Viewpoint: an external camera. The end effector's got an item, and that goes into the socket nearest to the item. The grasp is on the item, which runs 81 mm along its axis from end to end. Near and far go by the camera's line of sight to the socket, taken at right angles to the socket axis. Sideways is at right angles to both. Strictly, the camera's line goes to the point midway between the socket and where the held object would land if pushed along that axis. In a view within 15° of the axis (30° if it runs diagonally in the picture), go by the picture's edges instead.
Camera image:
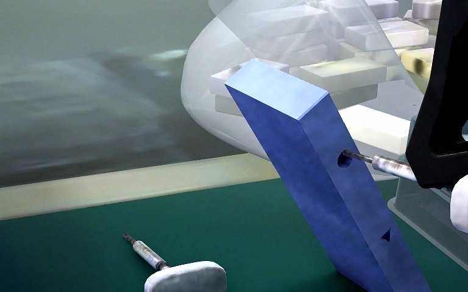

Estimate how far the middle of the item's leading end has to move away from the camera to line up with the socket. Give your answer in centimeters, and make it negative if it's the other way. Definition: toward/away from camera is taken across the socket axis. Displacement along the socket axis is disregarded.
0.54
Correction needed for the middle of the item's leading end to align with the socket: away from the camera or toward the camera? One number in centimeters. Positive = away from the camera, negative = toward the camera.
0.54
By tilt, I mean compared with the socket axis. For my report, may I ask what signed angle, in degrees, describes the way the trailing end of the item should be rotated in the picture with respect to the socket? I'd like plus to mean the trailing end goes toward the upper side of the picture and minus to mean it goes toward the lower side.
-7°
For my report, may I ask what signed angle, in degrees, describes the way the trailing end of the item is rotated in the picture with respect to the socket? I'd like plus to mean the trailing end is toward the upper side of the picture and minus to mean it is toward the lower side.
+7°
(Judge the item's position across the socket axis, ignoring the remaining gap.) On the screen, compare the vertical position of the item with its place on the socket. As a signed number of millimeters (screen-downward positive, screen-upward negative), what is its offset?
-2.3 mm
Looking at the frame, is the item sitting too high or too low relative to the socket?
Too high
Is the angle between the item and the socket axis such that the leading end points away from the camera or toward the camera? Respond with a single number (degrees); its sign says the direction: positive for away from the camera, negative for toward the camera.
4
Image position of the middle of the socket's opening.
[345, 159]
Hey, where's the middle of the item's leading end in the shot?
[344, 152]
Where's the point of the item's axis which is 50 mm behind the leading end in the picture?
[439, 180]
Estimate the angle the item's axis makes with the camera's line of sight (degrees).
42 deg
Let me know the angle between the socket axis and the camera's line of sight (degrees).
45 deg
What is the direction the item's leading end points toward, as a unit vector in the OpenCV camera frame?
[-0.54, -0.19, 0.82]
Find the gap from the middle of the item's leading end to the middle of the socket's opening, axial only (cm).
0.32 cm
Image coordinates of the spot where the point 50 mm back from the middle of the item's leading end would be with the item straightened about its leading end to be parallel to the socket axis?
[437, 199]
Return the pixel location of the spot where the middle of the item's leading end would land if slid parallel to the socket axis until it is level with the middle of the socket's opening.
[339, 149]
